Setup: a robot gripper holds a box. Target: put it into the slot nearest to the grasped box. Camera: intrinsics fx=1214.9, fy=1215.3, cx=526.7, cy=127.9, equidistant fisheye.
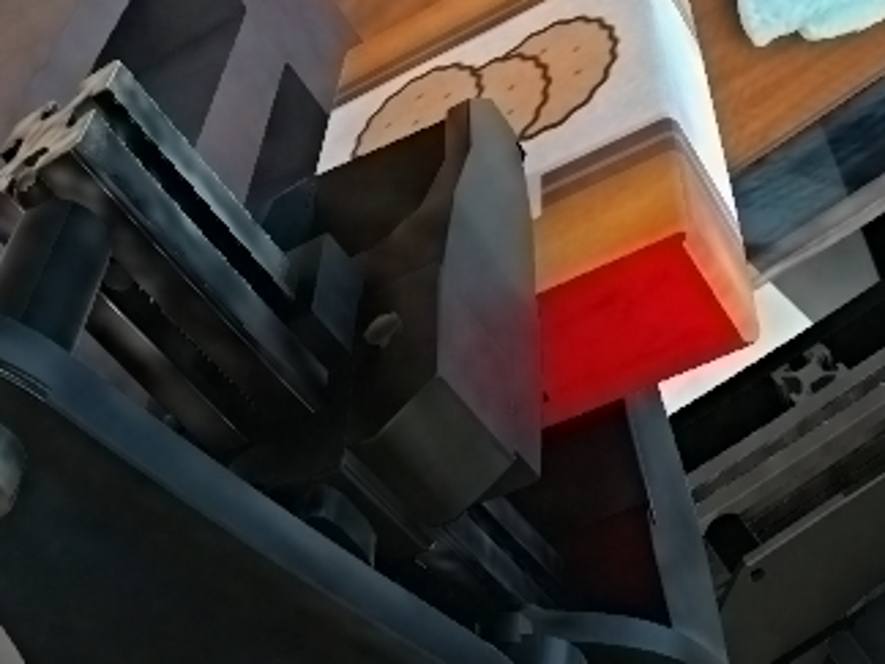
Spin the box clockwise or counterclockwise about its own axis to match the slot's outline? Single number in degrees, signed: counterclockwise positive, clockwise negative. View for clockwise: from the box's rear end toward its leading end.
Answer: 0

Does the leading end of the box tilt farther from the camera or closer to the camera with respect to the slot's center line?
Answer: Farther

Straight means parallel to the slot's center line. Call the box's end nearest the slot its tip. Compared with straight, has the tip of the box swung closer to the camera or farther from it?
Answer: farther

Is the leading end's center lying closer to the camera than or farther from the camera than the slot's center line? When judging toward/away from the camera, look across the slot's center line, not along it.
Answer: Closer

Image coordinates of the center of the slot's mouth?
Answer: (286, 244)

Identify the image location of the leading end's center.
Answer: (344, 243)

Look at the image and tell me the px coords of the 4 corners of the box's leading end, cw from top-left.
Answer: (343, 49), (406, 132), (351, 504), (253, 410)

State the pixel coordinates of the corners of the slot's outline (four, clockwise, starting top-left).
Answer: (286, 59), (349, 143), (292, 492), (192, 394)

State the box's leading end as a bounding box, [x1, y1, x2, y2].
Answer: [253, 49, 406, 504]

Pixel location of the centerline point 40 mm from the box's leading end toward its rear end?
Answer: (628, 109)

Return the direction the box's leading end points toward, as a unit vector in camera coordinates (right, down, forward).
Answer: [-0.87, 0.41, 0.28]

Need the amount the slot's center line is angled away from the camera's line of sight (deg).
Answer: 63 degrees

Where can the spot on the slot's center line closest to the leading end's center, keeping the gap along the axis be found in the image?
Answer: (347, 213)

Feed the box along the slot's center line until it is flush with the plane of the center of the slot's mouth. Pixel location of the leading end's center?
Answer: (281, 273)

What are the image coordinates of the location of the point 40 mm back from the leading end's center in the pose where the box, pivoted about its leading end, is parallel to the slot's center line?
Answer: (629, 106)
